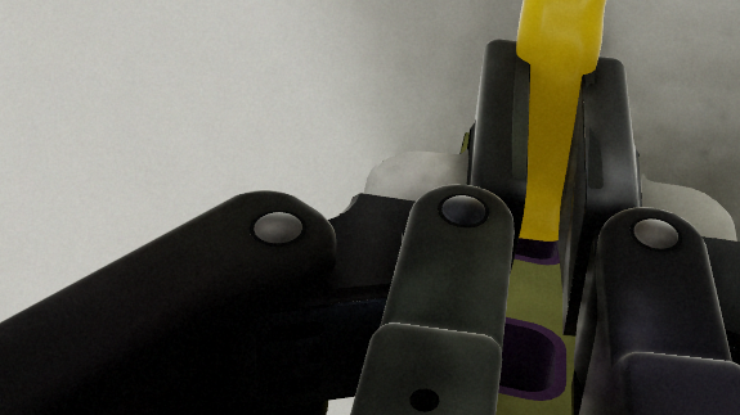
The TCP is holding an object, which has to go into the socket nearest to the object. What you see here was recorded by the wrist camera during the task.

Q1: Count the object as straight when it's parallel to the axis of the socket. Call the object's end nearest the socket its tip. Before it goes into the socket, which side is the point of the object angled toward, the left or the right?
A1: It's angled toward the right.

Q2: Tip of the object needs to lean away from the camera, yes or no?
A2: No

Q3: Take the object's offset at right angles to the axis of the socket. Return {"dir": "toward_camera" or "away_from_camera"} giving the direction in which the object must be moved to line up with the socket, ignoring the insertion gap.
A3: {"dir": "toward_camera"}

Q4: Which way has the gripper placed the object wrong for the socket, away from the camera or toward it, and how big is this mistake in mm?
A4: Away from the camera, 3.4 mm.
